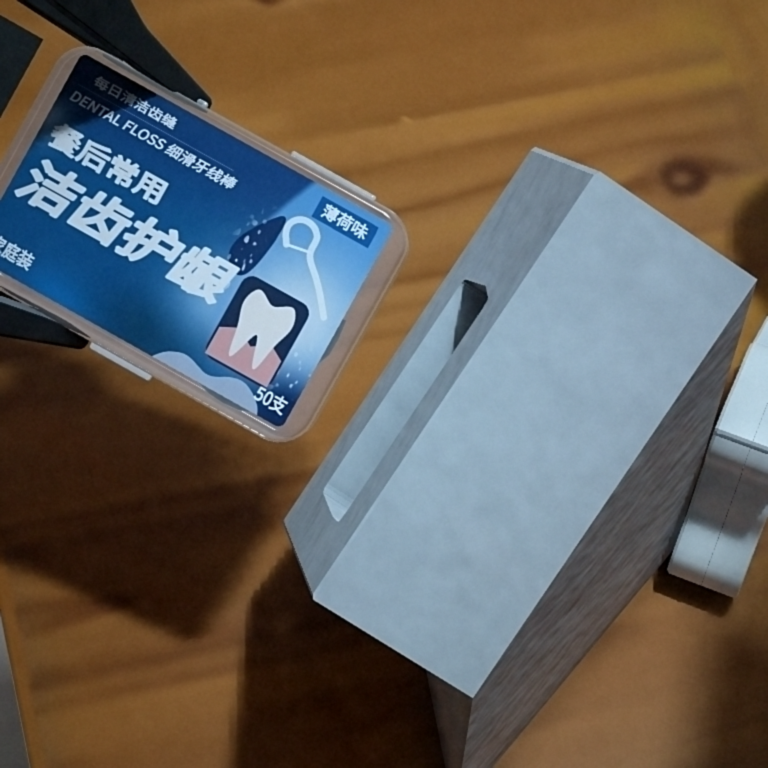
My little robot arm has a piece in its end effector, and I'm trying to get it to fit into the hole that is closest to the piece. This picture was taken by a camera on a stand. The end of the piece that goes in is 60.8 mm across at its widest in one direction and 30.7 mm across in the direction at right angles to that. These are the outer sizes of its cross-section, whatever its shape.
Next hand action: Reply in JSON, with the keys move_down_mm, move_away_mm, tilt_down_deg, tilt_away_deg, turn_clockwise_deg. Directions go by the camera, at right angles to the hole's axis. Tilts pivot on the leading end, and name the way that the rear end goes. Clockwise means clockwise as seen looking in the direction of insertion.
{"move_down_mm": 5.2, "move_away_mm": -0.8, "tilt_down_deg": -4, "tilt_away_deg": -14, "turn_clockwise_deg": 3}

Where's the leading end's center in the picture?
x=360, y=340

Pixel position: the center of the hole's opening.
x=404, y=395

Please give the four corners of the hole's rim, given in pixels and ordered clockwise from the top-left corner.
x=467, y=273, x=493, y=292, x=337, y=525, x=321, y=492

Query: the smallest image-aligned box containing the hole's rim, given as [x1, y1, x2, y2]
[321, 273, 493, 525]

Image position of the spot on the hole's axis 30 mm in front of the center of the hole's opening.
x=296, y=326

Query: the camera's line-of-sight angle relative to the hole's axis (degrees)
77

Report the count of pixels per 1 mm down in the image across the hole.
4.3

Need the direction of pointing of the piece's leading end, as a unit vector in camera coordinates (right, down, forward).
[0.88, 0.48, -0.04]

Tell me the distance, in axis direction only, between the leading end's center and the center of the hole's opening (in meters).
0.0155

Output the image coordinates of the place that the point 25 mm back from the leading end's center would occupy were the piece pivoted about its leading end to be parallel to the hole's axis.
x=270, y=282

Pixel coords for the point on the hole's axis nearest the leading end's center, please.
x=349, y=360

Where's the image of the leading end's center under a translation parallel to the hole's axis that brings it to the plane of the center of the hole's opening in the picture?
x=415, y=376
